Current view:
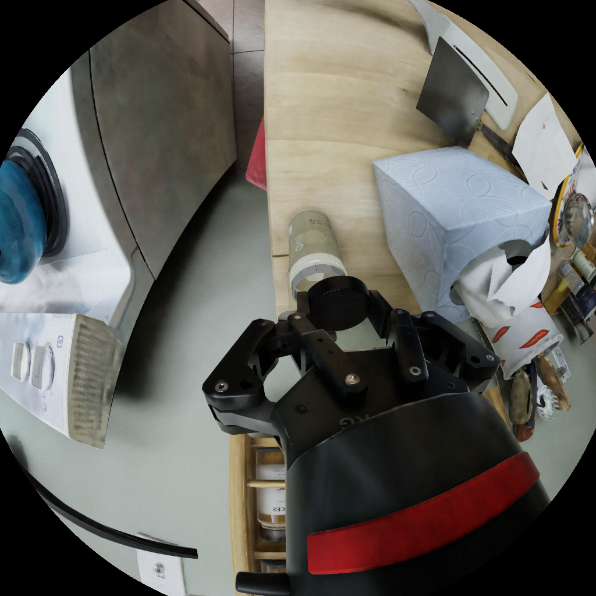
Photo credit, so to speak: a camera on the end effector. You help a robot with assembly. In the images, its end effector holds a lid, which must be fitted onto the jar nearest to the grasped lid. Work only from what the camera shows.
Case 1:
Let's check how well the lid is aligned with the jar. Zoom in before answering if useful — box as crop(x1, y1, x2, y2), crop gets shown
crop(250, 210, 410, 370)
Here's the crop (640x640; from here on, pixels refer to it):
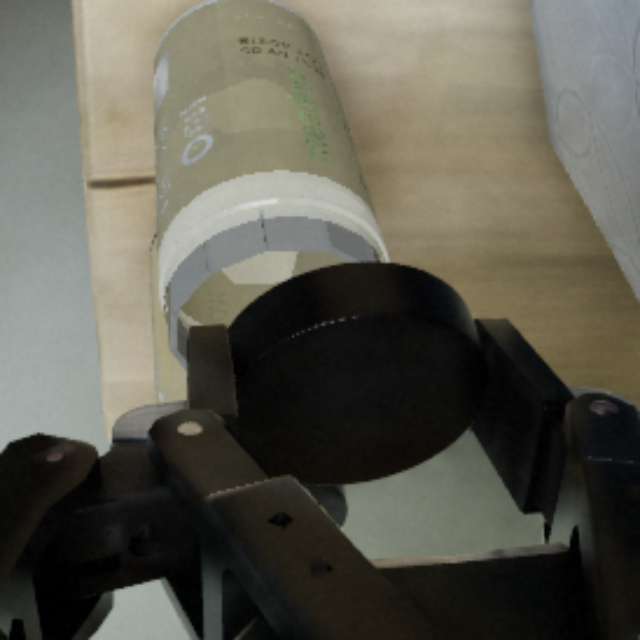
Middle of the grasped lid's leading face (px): x=346, y=358
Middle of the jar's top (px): x=282, y=329
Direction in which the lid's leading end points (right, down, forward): [-0.06, -0.73, 0.68]
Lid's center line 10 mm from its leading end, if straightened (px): x=355, y=398
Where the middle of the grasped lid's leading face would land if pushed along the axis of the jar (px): x=341, y=335
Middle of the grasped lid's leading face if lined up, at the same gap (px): x=286, y=352
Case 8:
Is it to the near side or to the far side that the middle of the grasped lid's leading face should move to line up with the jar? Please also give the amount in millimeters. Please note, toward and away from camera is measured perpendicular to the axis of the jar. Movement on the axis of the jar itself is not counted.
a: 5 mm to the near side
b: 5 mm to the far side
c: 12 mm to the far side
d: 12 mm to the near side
a
